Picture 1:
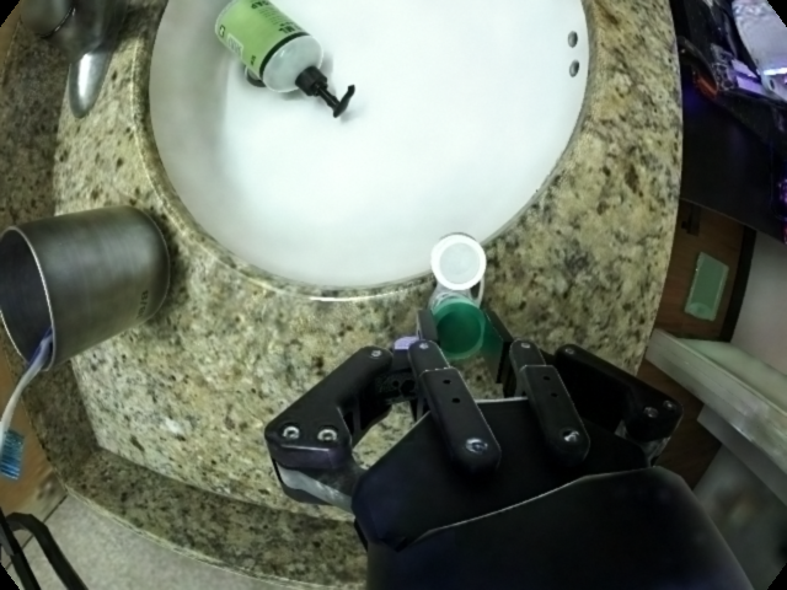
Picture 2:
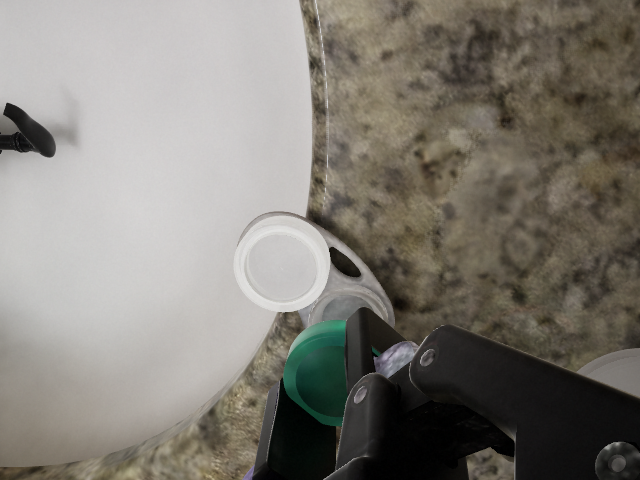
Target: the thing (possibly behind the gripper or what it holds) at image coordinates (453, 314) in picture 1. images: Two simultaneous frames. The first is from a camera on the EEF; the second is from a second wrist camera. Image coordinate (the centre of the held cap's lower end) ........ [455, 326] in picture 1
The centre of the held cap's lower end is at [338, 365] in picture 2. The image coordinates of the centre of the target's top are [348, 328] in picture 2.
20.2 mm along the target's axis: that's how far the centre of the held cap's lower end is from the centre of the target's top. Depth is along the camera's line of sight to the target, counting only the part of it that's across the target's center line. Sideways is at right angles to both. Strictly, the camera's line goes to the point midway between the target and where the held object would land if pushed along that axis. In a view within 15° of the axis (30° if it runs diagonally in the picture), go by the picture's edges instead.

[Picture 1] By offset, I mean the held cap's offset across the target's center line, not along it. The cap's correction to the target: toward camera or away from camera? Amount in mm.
Away from camera, 1.6 mm.
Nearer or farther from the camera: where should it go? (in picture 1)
farther
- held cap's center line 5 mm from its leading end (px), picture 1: [457, 329]
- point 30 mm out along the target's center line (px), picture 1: [464, 333]
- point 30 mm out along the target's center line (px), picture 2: [343, 378]
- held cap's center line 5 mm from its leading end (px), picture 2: [337, 374]
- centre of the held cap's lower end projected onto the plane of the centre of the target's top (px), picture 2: [341, 333]
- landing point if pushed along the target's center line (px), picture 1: [449, 313]
